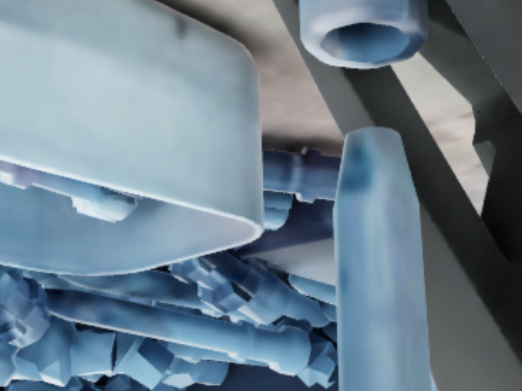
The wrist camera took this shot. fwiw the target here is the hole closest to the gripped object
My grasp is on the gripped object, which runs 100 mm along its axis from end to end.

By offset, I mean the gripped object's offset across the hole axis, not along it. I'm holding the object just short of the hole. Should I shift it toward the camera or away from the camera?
I should shift it toward the camera.
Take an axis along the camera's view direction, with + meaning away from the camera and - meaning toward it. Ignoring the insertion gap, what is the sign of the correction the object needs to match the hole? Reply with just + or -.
-
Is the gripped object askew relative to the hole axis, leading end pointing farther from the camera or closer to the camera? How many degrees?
Closer, 0.3°
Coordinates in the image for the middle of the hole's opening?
(365, 42)
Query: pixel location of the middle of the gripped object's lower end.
(372, 136)
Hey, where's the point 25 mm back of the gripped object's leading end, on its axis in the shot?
(382, 338)
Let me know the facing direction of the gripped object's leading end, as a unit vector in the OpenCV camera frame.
[-0.06, -0.96, 0.28]
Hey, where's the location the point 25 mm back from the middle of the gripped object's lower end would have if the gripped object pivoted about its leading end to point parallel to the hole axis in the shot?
(382, 338)
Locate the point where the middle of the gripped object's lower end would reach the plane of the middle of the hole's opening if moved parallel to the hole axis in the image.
(369, 67)
